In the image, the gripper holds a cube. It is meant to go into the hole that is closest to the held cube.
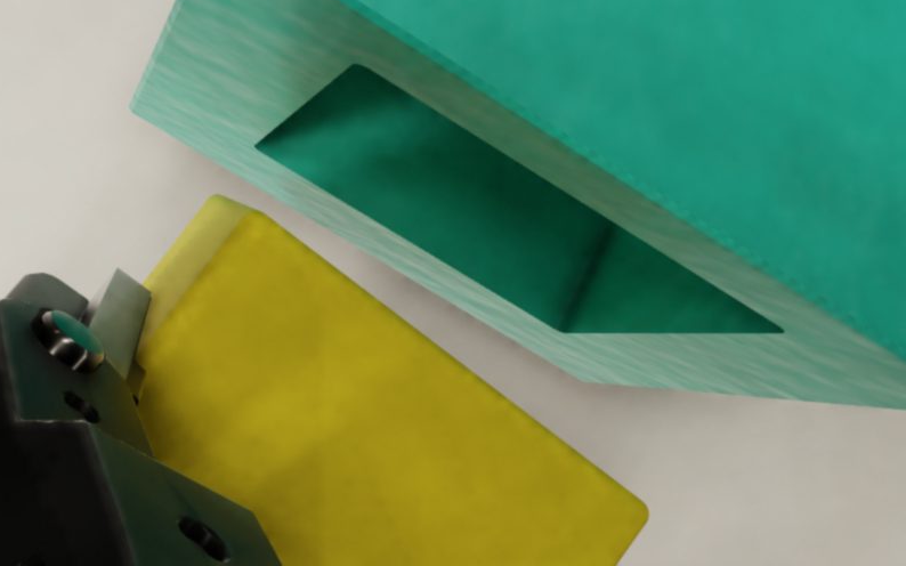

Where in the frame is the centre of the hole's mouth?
(480, 226)
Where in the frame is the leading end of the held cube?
(402, 326)
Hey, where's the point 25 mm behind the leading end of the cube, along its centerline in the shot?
(270, 505)
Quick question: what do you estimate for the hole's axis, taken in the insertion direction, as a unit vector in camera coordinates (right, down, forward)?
[0.47, -0.85, 0.22]
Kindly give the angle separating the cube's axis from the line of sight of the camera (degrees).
89°
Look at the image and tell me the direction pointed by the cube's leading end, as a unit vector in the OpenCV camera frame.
[0.60, -0.80, 0.08]
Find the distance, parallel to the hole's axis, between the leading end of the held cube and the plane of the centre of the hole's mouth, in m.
0.0141 m
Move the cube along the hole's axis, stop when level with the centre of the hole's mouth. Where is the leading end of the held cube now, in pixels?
(458, 220)
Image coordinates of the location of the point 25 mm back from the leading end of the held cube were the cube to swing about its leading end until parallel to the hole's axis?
(297, 526)
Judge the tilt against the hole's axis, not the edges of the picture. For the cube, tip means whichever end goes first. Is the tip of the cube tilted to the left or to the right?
The tip is tilted to the right.
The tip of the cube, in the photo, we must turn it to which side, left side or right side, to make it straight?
left
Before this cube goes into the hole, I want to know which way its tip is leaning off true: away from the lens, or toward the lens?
Toward the lens
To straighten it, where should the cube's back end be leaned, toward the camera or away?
It should be leaned toward the camera.
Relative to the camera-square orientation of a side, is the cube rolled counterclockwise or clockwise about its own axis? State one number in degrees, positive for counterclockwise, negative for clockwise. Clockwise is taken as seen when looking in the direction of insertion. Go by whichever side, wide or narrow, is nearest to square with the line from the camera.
-16
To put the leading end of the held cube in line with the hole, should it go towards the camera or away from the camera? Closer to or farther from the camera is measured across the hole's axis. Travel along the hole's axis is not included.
towards
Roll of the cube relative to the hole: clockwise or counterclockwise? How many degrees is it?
clockwise, 1°
